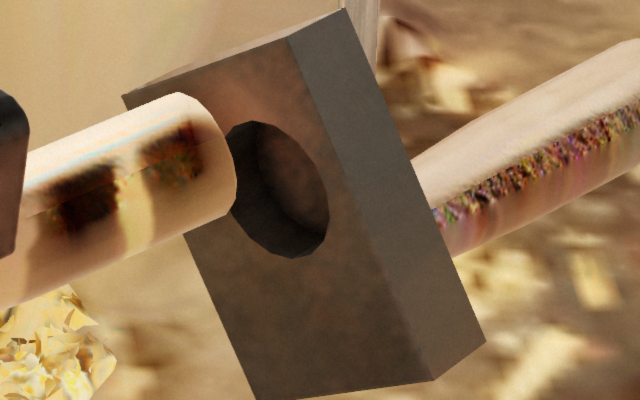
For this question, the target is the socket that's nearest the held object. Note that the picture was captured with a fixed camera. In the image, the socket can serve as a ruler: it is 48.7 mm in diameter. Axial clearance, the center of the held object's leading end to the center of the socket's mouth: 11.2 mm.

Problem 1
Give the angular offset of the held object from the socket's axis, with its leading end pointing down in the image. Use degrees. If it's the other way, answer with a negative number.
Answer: 5
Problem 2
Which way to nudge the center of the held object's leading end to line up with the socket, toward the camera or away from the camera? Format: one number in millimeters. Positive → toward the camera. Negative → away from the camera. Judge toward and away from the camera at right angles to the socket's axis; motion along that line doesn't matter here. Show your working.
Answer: Leading end at (200, 153), socket at (272, 190)
Gap along the axis ≈ 11.2 mm
Pushed straight in, it lands at (222, 140)
Its miss has a component of 19.0 px away from the camera
Scale that way ≈ 1.94 px/mm
Offset = 19.0 / 1.94 = 9.8 mm
Answer: 9.8
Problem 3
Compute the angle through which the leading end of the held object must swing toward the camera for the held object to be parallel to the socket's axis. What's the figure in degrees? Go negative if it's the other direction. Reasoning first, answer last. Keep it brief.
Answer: Leading end at (200, 153)
50 mm back along its center line: (70, 209)
If it were straight, that would be at (90, 211)
The difference has a component of 19.8 px away from the camera
At about 1.84 px/mm, that's 19.8 / 1.84 = 10.8 mm
Its rear end leans asin(10.8 / 50) = 12° that way, so its leading end points toward the camera
Answer: -12
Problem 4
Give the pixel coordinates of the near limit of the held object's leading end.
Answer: (226, 136)
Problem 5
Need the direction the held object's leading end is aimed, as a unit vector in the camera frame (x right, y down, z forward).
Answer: [0.79, -0.37, 0.49]
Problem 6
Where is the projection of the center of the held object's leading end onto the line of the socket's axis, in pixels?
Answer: (249, 203)
